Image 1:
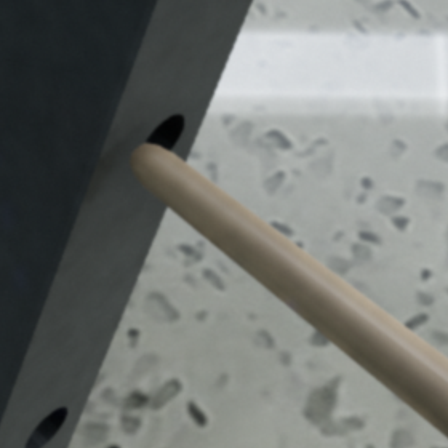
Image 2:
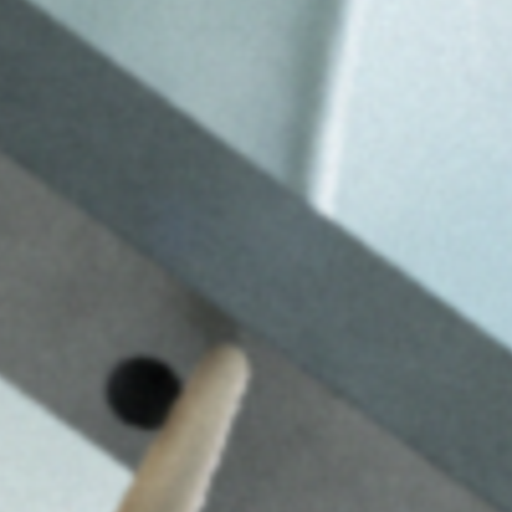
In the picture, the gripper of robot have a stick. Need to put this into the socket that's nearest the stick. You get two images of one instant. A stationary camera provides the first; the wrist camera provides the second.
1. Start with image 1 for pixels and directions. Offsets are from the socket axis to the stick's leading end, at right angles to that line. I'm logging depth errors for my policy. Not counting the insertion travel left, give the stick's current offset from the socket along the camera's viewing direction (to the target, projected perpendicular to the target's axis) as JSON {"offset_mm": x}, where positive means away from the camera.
{"offset_mm": -7.9}

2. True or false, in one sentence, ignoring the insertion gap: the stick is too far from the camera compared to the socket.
False, it is not too far from the camera.

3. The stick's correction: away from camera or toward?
Away from the camera.

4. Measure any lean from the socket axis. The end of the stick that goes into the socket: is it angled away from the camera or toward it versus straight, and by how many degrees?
Away from the camera, 8°

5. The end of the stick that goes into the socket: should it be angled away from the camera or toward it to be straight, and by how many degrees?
Toward the camera, 8°

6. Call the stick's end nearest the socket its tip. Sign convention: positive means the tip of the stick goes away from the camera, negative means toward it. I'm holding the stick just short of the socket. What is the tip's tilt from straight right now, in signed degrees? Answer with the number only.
8
